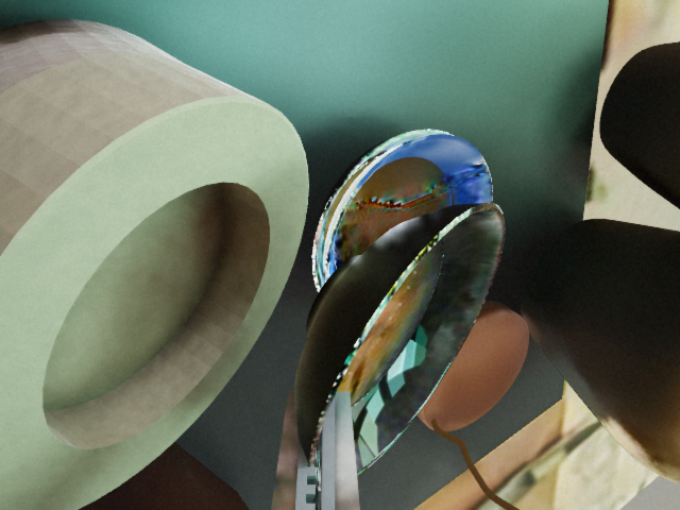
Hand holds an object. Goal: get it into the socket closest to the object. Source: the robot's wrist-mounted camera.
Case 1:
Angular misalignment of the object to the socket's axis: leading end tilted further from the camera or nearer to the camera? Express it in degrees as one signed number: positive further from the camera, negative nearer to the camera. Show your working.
If it were straight, the object would be seen about 74° from end-on
It's seen about 66° from end-on
Its back end leans 74 - 66 = 8° nearer to the camera, so its leading end points further from the camera
So: 8
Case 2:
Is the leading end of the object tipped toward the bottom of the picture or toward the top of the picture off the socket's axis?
Up
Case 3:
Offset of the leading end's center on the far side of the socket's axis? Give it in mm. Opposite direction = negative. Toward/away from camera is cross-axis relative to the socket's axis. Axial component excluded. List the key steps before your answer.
Leading end at (340,300), socket at (177,317)
Gap along the axis ≈ 25.1 mm
Pushed straight in, it lands at (270,258)
Its miss has a component of 44.8 px further from the camera
Scale that way ≈ 1.64 px/mm
Offset = 44.8 / 1.64 = 27.3 mm
So: 27.3
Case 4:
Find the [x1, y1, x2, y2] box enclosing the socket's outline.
[42, 182, 269, 449]
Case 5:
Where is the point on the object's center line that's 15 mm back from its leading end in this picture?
(383,327)
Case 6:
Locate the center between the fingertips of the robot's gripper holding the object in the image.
(319,409)
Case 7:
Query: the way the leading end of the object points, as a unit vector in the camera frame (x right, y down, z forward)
[-0.76, -0.46, 0.45]
